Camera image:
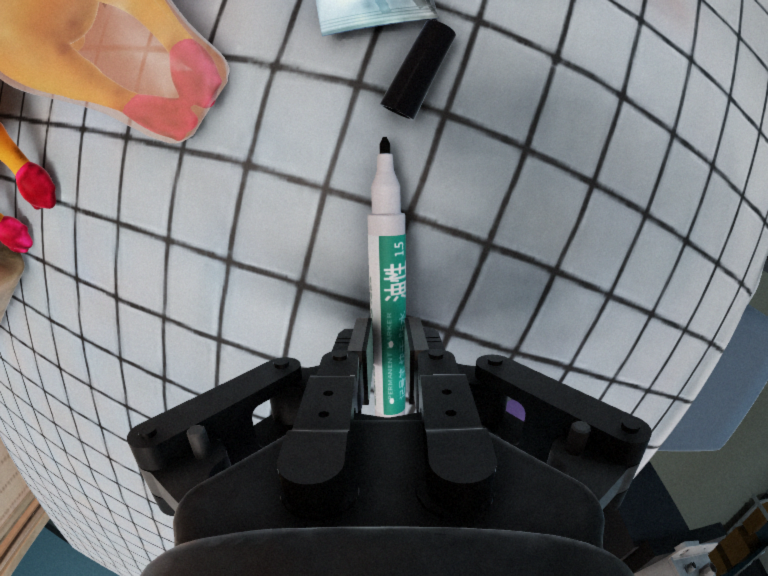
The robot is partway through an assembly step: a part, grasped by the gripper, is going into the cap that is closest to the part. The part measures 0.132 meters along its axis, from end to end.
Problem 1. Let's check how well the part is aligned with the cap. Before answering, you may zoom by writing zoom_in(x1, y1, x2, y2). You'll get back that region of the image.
zoom_in(320, 80, 450, 210)
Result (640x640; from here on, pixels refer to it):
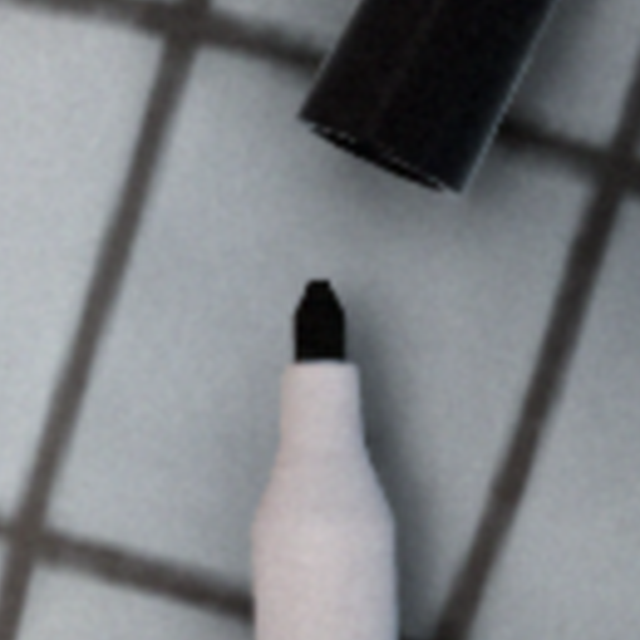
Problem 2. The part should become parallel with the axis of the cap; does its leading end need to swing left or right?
right
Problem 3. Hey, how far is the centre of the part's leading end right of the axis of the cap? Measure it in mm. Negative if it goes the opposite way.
0
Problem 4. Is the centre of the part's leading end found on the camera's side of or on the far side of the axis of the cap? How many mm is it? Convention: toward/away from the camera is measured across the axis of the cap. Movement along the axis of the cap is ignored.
Hard to tell from this view: probably between 11 mm to the camera's side and 9 mm to the far side. I'd look again from closer, or from another side.
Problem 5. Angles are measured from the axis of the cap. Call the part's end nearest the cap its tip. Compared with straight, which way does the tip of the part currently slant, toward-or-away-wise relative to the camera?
Away from the camera
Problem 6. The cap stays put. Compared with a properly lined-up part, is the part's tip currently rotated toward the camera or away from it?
The tip is rotated 8.6° away from the camera.
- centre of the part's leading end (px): (318, 280)
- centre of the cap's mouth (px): (377, 159)
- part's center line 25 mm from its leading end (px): (325, 581)
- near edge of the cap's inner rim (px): (380, 153)
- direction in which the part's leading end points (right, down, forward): [-0.02, -0.96, -0.27]
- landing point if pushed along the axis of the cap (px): (378, 159)
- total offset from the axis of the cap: 0 mm
